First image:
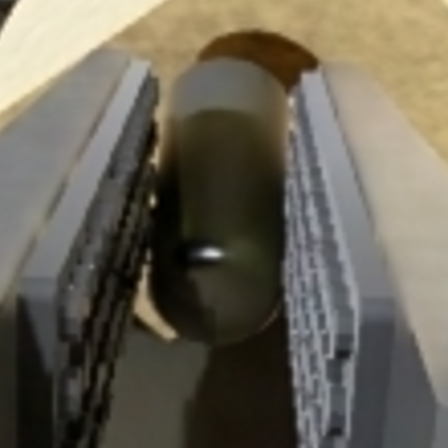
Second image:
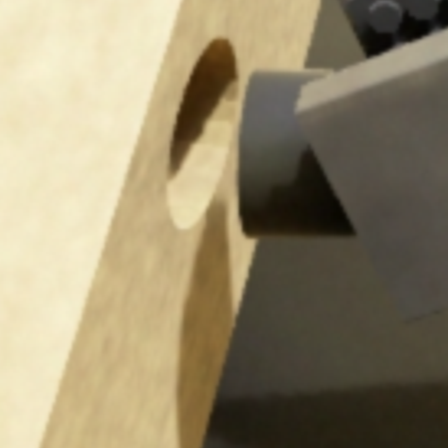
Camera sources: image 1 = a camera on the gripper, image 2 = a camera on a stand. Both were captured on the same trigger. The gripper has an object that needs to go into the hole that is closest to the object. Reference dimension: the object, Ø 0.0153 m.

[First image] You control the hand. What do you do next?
Swing the object's rear end 8 deg left and 6 deg farther from the camera, pivoting on its leading end. Shift the object 3.2 mm right. Then push it straight in.
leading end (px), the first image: (227, 112)
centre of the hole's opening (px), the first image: (260, 90)
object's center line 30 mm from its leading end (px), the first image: (215, 283)
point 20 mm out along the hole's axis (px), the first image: (229, 201)
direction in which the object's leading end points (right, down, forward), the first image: [0.03, -0.67, 0.74]
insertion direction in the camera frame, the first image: [0.18, -0.71, 0.68]
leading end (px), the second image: (253, 152)
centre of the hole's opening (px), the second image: (204, 132)
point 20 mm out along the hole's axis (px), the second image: (411, 166)
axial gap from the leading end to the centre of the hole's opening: 5.8 mm
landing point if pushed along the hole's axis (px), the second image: (192, 142)
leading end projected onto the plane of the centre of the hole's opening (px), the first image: (236, 82)

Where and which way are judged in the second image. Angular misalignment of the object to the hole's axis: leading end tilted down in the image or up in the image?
down

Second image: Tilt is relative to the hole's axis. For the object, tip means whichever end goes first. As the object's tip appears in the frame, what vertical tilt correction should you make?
Tip tilted up
